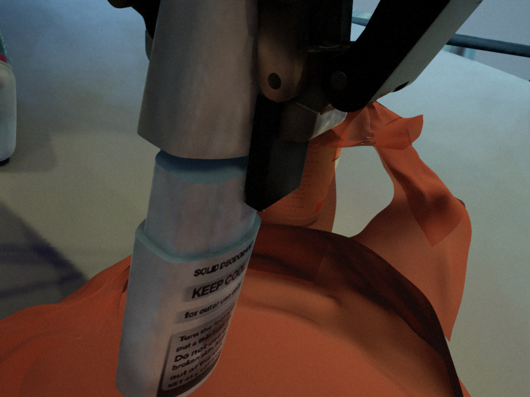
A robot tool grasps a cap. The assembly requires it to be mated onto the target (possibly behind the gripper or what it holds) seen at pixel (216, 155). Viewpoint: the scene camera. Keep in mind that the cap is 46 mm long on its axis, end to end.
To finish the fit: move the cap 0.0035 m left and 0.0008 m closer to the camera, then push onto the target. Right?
Not yet. That move goes the wrong way. Swing the cap's rear end 6° closer to the camera, pivoting on its bottom. Move the cap 0.0035 m right and 0.0008 m closer to the camera. Then push it straight on.
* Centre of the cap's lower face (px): (208, 135)
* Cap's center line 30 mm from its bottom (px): (231, 37)
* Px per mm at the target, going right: 3.3
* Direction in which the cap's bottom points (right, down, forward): [-0.26, 0.87, 0.42]
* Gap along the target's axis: 0.0056 m
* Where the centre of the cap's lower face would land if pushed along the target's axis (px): (205, 151)
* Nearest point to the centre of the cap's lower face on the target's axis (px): (219, 139)
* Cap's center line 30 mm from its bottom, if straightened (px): (228, 39)
